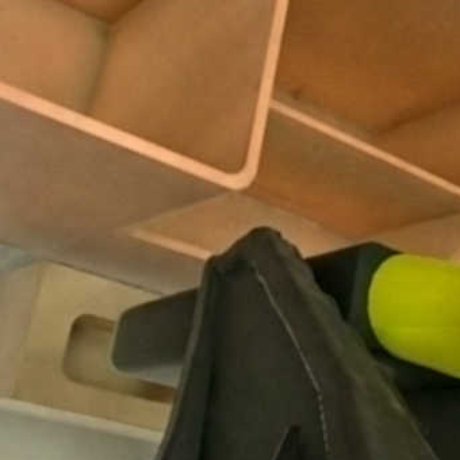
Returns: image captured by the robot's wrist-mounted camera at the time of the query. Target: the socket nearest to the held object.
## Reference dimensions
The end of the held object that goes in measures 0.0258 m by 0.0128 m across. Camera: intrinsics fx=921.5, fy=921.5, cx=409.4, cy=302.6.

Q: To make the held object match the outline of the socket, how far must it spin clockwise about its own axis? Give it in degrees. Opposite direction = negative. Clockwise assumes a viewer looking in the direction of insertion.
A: 0
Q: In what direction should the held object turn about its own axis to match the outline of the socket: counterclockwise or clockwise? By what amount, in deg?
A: 0°
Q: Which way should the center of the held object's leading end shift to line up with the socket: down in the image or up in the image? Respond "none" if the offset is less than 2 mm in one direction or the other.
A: none
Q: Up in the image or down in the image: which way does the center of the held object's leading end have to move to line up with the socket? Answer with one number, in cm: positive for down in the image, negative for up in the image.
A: 0.03
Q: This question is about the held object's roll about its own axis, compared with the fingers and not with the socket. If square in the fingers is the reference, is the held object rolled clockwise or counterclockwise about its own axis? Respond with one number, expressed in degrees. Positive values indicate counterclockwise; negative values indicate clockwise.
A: -1
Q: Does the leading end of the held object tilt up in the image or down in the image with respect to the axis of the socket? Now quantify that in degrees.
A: Down, 1°
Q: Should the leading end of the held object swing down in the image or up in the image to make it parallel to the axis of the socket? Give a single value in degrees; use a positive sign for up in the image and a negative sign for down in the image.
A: 1
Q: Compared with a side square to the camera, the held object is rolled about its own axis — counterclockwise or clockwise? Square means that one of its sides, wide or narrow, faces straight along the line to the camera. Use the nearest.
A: Clockwise
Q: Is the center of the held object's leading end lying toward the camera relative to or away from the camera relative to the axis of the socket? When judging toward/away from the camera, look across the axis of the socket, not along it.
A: Toward
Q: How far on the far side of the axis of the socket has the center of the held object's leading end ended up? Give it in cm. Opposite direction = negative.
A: -0.28
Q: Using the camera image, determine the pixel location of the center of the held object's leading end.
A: (170, 354)
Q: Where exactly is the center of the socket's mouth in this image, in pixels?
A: (129, 360)
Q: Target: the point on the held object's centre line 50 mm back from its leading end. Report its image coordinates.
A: (326, 332)
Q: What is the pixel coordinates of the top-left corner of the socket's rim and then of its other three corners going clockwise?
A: (75, 309), (195, 344), (180, 408), (57, 378)
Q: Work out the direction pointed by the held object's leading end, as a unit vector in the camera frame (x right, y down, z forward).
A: [-0.65, 0.11, 0.75]
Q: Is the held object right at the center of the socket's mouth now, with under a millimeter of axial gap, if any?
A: No
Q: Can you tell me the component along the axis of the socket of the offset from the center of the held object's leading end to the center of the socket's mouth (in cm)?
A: 2.44 cm
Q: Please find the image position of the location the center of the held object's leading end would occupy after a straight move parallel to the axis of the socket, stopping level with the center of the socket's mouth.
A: (117, 360)
